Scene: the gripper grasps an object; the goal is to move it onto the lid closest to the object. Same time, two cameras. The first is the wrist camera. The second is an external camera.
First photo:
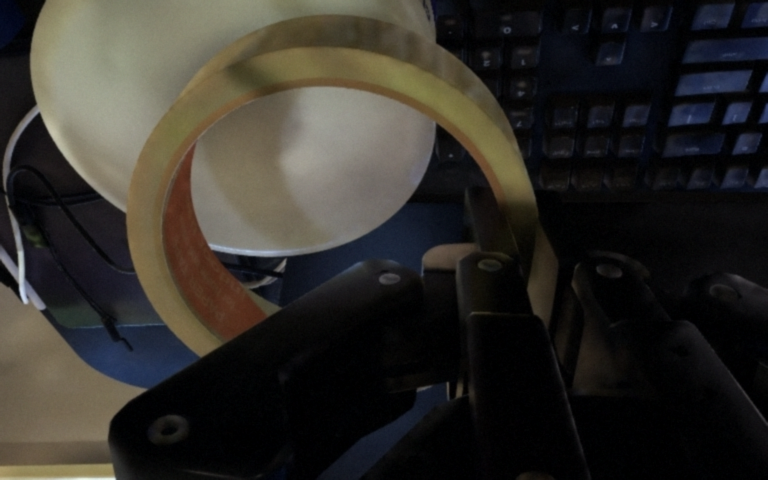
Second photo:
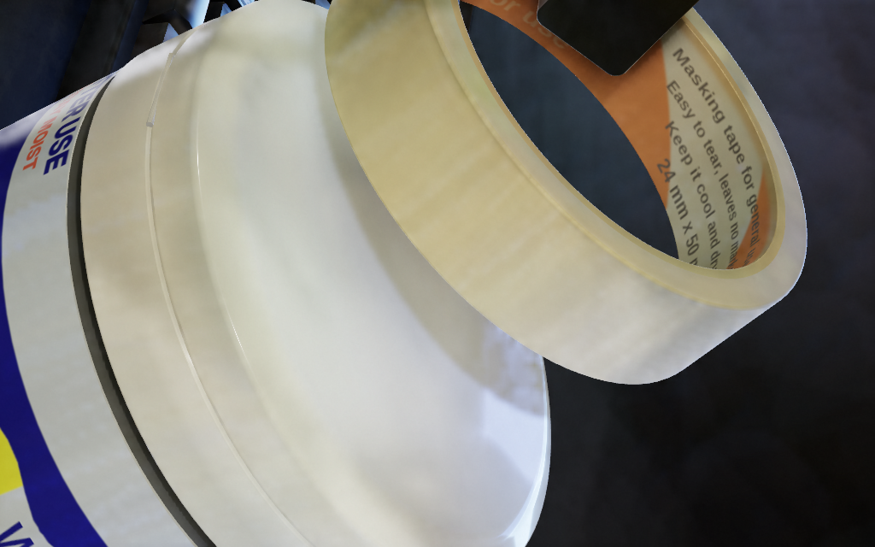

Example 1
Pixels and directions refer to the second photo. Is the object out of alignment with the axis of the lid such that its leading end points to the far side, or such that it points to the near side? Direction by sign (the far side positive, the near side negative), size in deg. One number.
+8

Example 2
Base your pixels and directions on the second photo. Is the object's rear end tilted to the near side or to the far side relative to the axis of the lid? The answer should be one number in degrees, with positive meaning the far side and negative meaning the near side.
-8

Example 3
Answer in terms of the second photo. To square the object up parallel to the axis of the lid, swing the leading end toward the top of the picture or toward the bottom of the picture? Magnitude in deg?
Up, 15°

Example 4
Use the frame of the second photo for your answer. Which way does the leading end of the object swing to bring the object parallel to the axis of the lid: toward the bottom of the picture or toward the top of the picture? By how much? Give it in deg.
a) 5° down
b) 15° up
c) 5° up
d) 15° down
b

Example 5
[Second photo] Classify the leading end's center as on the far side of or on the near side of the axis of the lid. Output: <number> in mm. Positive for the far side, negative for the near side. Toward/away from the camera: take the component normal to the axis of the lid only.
+29

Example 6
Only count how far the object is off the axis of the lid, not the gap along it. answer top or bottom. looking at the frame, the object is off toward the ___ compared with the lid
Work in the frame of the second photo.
top
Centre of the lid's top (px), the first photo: [234, 136]
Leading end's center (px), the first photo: [341, 199]
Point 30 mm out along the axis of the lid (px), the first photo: [210, 218]
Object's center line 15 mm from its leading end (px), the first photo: [336, 229]
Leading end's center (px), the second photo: [525, 164]
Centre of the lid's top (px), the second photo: [412, 267]
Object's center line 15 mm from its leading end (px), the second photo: [582, 116]
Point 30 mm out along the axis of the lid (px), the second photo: [560, 206]
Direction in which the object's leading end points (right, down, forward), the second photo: [-0.64, 0.54, 0.55]
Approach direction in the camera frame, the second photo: [-0.83, 0.34, 0.44]
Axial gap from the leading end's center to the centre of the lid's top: 15 mm
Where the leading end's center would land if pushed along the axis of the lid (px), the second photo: [457, 194]
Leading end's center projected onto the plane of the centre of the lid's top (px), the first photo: [346, 161]

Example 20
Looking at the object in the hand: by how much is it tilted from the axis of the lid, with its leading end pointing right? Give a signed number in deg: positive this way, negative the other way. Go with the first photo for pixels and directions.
+3

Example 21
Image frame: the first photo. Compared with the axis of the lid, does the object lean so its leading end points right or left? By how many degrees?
Right, 3°

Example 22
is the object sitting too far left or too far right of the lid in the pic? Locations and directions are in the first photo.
too far right

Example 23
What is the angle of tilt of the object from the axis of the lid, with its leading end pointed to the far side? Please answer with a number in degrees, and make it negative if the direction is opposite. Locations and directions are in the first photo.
+16
